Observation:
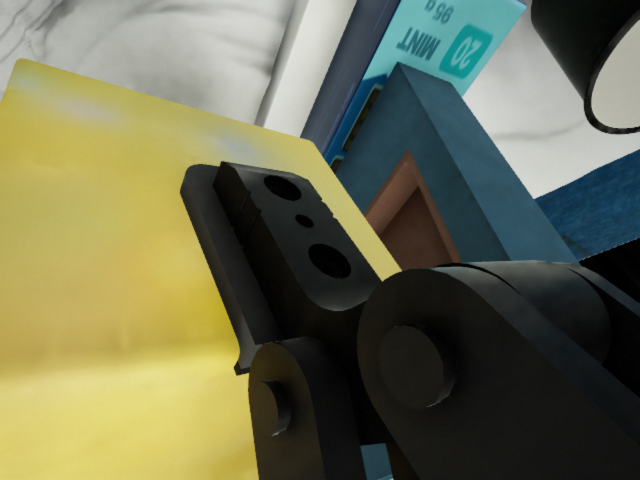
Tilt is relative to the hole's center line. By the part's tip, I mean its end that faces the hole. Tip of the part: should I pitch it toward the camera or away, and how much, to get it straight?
Toward, 12°

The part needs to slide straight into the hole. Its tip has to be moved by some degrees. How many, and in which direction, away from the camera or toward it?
12 degrees, toward the camera.

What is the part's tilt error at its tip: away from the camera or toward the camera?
The tip is off by 12° away from the camera.

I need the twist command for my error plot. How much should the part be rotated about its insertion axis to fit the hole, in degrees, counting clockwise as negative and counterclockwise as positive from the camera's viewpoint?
-9°

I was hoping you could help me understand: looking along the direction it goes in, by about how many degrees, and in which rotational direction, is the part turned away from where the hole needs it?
9° counterclockwise

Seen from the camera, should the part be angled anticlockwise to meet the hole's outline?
No

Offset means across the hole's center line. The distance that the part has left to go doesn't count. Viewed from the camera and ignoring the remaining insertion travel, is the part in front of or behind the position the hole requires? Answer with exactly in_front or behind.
in_front

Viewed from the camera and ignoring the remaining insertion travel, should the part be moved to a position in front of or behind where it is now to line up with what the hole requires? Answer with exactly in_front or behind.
behind

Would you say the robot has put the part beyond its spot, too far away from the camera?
No

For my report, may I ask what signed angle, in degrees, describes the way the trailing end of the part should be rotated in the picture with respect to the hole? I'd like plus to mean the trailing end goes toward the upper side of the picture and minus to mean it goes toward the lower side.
+5°

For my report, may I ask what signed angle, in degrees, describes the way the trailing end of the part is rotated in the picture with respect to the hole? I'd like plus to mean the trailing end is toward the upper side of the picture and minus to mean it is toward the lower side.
-5°

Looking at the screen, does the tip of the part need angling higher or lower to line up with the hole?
Lower

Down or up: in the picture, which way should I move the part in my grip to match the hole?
up

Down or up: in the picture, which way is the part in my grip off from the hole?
down

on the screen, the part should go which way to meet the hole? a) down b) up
b
